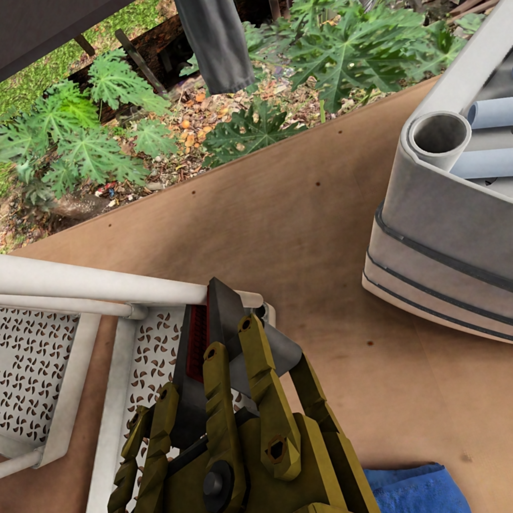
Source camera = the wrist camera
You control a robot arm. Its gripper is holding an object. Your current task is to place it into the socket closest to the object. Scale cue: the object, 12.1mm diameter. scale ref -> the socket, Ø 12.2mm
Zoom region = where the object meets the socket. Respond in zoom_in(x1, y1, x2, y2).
zoom_in(220, 260, 320, 360)
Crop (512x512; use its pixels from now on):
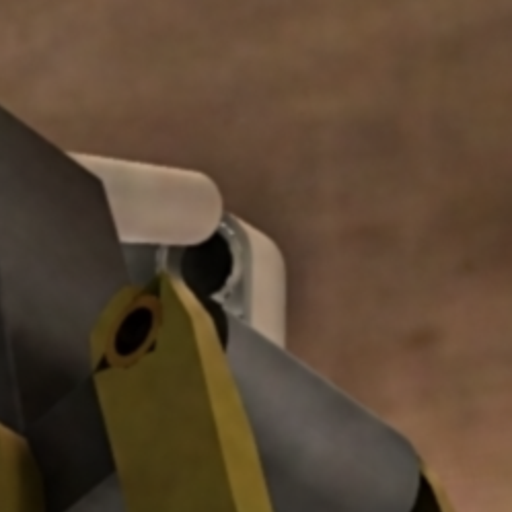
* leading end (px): (190, 208)
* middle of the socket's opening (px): (198, 261)
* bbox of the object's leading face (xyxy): [158, 171, 222, 244]
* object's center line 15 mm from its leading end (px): (147, 203)
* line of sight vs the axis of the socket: 18.1 degrees
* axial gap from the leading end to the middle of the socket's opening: 14 mm
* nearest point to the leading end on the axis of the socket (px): (173, 254)
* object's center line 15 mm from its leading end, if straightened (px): (161, 196)
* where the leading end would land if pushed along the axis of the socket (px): (214, 217)
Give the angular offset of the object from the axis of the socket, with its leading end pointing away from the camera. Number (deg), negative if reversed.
-7.6
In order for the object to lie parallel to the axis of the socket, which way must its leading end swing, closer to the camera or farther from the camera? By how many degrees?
farther, 7.6 degrees
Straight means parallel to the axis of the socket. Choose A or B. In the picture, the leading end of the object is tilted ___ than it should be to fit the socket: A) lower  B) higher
B
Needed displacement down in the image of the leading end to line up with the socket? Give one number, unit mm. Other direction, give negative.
8
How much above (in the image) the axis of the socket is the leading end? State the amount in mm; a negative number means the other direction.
8
